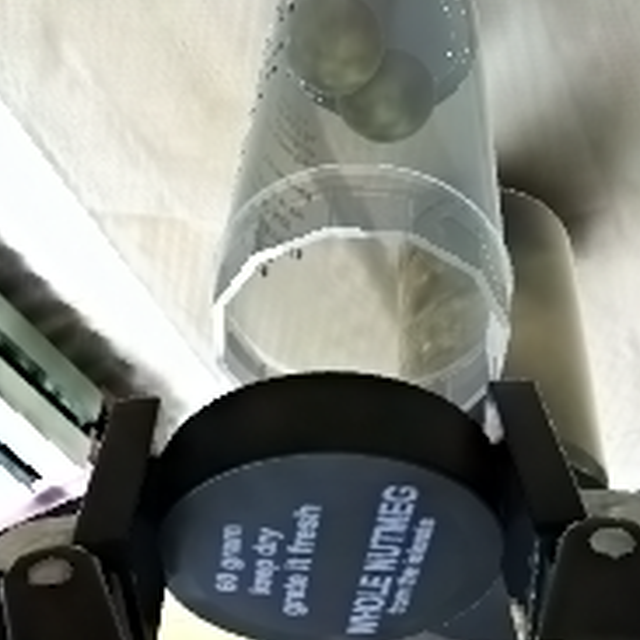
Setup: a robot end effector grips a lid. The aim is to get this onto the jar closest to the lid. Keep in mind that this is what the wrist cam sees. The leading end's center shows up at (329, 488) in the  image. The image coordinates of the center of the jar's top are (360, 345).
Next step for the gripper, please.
Tilt the lid's back end 3.7° to the left, pivoting on its leading end. Shift the lid 3.6 mm to the right and 13.5 mm nearer to the camera. Then guide it straight on.
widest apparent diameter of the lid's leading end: 342 px
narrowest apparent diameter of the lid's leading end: 210 px
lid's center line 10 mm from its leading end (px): (330, 545)
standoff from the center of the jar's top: 16.4 mm
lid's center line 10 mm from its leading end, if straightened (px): (326, 544)
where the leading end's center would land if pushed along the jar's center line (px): (334, 406)
